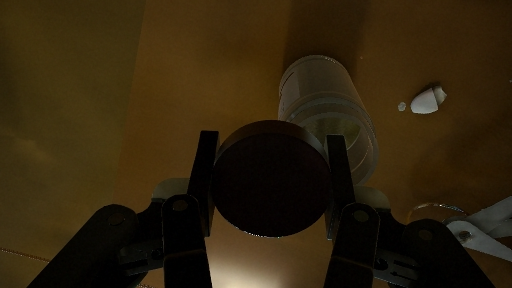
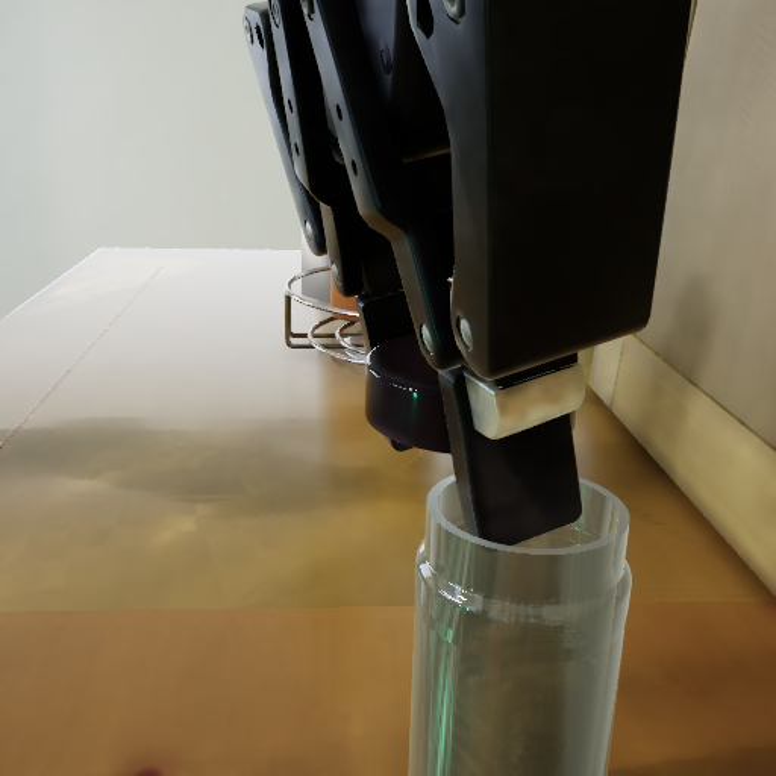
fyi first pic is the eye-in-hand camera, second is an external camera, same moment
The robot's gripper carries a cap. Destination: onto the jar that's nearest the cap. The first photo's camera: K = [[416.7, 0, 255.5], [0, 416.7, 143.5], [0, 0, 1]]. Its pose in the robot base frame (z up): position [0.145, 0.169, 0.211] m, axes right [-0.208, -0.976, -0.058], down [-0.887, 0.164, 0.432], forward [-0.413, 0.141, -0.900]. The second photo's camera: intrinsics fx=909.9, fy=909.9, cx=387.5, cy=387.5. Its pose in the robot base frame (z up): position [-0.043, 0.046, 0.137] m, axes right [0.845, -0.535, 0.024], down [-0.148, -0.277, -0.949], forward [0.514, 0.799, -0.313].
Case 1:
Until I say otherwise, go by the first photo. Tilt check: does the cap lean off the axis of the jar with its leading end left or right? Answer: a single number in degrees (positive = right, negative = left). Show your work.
Leading end at [271, 172]
10 mm back along its center line: [271, 186]
If it were straight, that would be at [270, 186]
The difference has a component of 0.4 px right
At about 2.76 px/mm, that's 0.4 / 2.76 = 0.1 mm
Its back end leans asin(0.1 / 10) = 1° that way, so its leading end points left
=> -1
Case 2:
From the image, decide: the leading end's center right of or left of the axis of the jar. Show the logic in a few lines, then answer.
Leading end at [271, 172], jar at [329, 156]
Gap along the axis ≈ 10.8 mm
Pushed straight on, it lands at [272, 159]
Its miss has a component of 57.9 px left
Scale that way ≈ 2.49 px/mm
Offset = 57.9 / 2.49 = 23.3 mm
=> left
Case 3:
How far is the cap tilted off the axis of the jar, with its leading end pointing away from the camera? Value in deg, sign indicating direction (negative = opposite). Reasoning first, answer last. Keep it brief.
If it were straight, the cap would be seen about 30° from end-on
It's seen about 30° from end-on
Its back end leans 30 - 30 = 0°
=> 0
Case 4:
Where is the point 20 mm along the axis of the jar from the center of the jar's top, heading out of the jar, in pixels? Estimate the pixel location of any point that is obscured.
[335, 182]
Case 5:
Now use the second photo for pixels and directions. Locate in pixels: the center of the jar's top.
[526, 505]
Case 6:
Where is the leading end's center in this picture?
[469, 414]
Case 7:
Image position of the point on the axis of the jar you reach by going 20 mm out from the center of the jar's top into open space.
[534, 407]
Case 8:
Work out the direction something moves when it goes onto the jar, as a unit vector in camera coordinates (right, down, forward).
[-0.02, 0.95, 0.31]
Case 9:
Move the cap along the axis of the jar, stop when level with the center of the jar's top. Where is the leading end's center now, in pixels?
[467, 461]
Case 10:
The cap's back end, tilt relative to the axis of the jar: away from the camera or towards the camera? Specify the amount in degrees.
towards, 1°
